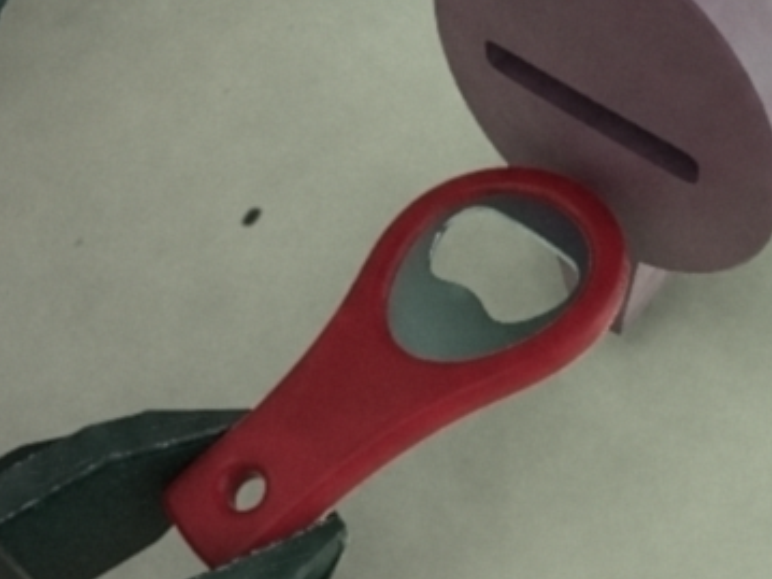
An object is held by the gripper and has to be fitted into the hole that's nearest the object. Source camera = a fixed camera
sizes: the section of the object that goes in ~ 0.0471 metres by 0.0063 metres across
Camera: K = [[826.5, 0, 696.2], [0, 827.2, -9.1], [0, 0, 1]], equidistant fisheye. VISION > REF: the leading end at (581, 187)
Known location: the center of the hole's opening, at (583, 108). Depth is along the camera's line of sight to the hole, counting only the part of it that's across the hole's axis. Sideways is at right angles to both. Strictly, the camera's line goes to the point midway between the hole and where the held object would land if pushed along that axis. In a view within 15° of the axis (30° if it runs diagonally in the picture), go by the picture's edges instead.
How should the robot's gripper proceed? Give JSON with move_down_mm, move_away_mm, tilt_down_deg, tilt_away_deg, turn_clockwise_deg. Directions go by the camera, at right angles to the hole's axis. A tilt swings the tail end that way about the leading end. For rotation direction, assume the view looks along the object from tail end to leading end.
{"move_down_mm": -10.3, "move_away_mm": -19.0, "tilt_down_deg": 0, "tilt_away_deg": -2, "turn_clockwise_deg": 6}
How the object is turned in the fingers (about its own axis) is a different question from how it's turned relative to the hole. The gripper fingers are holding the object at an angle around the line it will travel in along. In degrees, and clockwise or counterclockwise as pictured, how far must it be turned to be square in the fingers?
6 degrees, clockwise
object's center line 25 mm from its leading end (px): (491, 272)
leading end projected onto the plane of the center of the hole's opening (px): (584, 185)
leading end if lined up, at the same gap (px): (580, 111)
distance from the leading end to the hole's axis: 21.6 mm
